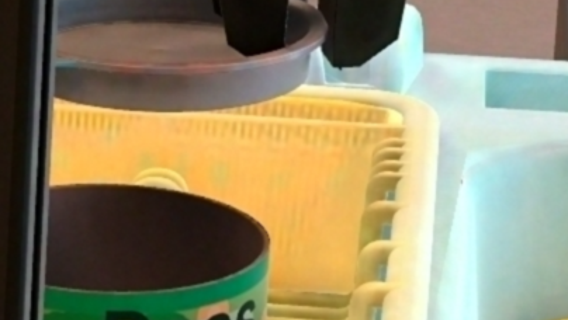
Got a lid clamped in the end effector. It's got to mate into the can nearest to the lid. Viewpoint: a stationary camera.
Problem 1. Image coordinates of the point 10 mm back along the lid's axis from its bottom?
(162, 20)

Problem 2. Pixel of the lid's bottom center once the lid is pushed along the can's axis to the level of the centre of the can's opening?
(156, 220)

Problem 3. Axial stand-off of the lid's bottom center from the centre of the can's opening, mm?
32.2 mm

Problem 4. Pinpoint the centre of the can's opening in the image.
(110, 236)

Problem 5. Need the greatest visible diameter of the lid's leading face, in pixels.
295 px

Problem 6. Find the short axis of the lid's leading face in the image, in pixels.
84 px

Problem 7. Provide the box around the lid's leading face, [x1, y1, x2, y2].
[13, 29, 309, 112]

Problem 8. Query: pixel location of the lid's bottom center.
(161, 69)

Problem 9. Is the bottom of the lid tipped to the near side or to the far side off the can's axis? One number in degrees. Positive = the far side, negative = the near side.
0

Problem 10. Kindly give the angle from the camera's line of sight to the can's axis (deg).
70°

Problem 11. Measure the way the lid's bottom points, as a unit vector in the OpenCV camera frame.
[-0.04, 0.95, 0.31]

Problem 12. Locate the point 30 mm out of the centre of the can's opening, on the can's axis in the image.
(114, 93)

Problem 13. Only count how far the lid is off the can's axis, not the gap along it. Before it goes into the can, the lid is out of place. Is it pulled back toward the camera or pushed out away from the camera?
Pushed out

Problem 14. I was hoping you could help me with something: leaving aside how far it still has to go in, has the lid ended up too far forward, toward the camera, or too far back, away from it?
back

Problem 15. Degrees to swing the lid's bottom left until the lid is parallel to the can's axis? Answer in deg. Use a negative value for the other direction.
1

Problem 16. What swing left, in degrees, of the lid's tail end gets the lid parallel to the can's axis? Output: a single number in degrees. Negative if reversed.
-1

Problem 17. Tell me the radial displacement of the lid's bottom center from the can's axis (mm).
13.7 mm

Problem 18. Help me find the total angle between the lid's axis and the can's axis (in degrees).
1°
